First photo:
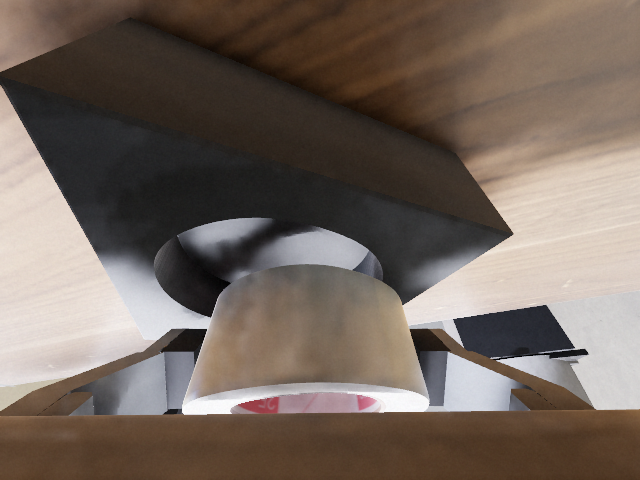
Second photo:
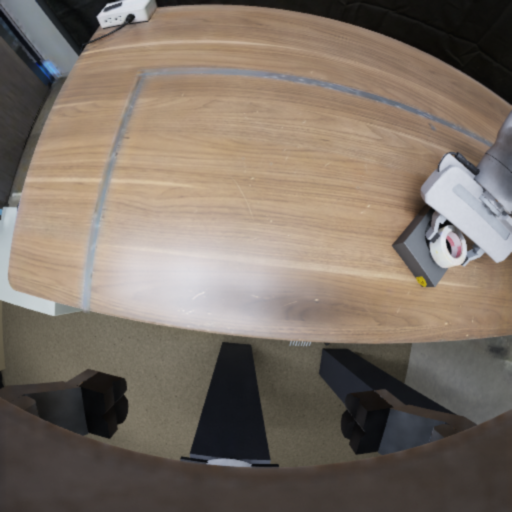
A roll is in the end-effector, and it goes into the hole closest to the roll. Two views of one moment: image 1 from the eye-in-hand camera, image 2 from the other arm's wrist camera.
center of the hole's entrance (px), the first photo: (275, 291)
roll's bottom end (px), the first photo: (309, 320)
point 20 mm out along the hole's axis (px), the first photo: (270, 357)
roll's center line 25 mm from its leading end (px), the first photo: (309, 400)
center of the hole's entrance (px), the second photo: (439, 238)
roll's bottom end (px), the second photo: (443, 249)
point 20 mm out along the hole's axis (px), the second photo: (447, 236)
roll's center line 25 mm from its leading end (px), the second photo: (453, 245)
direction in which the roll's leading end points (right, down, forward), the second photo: [-0.09, 0.20, 0.98]
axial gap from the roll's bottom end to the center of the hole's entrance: 4.3 mm
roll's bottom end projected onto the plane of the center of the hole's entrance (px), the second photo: (441, 249)
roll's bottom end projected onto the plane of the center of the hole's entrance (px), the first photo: (309, 309)

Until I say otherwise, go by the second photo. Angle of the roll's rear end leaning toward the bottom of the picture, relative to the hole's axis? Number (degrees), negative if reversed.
-6

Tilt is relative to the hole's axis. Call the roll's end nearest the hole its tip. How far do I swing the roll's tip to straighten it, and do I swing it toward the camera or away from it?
3°, away from the camera

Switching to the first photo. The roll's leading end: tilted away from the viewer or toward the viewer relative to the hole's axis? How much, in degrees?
away, 7°

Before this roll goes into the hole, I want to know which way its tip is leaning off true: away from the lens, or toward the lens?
Away from the lens
